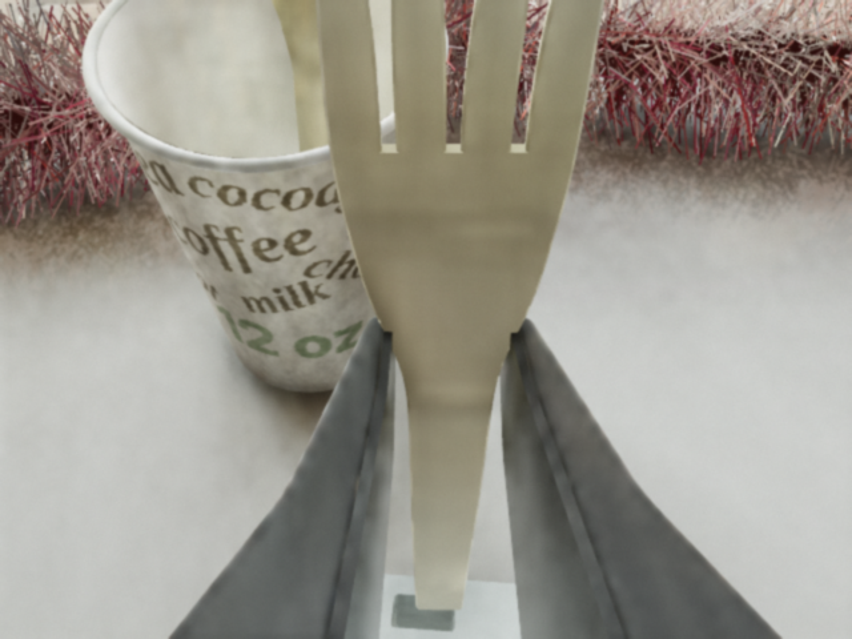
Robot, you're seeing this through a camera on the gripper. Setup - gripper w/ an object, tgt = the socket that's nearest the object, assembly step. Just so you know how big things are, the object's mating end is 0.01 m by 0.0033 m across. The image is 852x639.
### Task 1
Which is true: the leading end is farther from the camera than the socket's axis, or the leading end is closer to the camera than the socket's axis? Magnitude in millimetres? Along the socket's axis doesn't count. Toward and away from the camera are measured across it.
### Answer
4.5 mm closer

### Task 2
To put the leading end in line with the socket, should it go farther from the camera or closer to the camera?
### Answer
farther

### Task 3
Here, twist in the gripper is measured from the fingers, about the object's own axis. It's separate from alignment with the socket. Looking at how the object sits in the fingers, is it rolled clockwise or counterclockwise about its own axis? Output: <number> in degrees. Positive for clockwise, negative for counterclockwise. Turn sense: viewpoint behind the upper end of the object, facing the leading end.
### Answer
0

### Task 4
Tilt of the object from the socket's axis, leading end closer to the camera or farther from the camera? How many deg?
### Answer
2° farther

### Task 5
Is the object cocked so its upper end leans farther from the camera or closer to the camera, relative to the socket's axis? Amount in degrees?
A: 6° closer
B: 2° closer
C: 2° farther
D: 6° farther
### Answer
B
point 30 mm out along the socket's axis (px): (423, 563)
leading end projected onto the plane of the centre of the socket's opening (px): (438, 632)

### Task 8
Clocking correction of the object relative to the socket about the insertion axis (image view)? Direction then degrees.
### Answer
CW 4 deg

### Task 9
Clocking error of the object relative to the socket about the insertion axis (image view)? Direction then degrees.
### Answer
CCW 4 deg
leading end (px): (439, 602)
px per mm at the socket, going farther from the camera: 4.4
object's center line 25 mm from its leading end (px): (441, 560)
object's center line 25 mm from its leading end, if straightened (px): (441, 556)
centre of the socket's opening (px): (423, 612)
